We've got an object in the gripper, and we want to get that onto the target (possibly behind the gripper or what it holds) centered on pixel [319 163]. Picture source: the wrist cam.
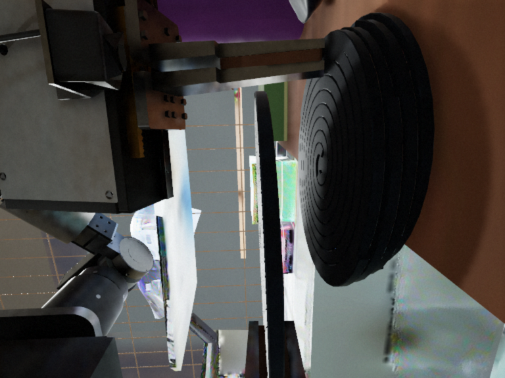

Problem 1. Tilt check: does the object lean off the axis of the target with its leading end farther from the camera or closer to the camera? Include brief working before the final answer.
If it were straight, the object would be seen about 85° from end-on
It's seen about 87° from end-on
Its back end leans 87 - 85 = 2° farther from the camera, so its leading end points closer to the camera
Final answer: Closer
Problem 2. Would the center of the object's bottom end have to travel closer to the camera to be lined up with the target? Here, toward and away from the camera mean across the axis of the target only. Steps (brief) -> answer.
Leading end at (269, 234), target at (319, 163)
Gap along the axis ≈ 28.2 mm
Pushed straight on, it lands at (333, 232)
Its miss has a component of 11.2 px closer to the camera
Scale that way ≈ 0.61 px/mm
Offset = 11.2 / 0.61 = 18.4 mm
Final answer: No
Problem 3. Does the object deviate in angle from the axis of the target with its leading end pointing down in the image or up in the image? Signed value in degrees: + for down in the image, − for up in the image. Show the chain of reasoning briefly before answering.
Leading end at (269, 234)
10 mm back along its center line: (246, 235)
If it were straight, that would be at (246, 235)
The difference has a component of 0.3 px down in the image
At about 2.29 px/mm, that's 0.3 / 2.29 = 0.1 mm
Its back end leans asin(0.1 / 10) = 1° that way, so its leading end points up in the image
Final answer: -1
